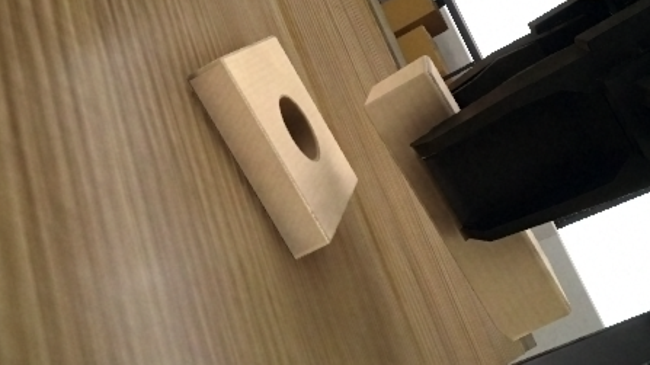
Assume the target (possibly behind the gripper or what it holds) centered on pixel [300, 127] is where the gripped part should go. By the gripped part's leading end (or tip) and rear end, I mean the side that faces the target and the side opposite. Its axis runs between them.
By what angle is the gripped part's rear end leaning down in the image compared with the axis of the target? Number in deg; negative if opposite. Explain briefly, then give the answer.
Leading end at [432, 209]
10 mm back along its center line: [471, 188]
If it were straight, that would be at [473, 191]
The difference has a component of 2.7 px up in the image
At about 4.47 px/mm, that's 2.7 / 4.47 = 0.6 mm
Its rear end leans asin(0.6 / 10) = 3° that way, so its leading end points down in the image
Answer: -3
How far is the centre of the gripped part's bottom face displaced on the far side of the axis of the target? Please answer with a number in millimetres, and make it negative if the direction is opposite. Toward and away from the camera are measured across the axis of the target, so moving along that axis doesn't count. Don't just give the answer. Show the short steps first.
Leading end at [432, 209], target at [300, 127]
Gap along the axis ≈ 19.0 mm
Pushed straight on, it lands at [361, 241]
Its miss has a component of 3.9 px farther from the camera
Scale that way ≈ 1.29 px/mm
Offset = 3.9 / 1.29 = 3.0 mm
Answer: +3.0
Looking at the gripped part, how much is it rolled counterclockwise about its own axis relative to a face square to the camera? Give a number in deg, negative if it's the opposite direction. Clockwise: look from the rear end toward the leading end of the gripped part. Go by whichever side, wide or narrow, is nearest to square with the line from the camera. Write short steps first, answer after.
Across its leading end, its midline runs from [363, 98] to [499, 316]
Square to the camera, that would run from [368, 97] to [501, 330]
So it's rolled about 17° counterclockwise
Answer: +17
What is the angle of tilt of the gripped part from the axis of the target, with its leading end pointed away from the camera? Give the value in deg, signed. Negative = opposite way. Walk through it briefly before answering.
If it were straight, the gripped part would be seen about 79° from end-on
It's seen about 83° from end-on
Its rear end leans 83 - 79 = 4° farther from the camera, so its leading end points closer to the camera
Answer: -4
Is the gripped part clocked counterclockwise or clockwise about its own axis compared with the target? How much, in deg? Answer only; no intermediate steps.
1 degree clockwise
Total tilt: 5 degrees
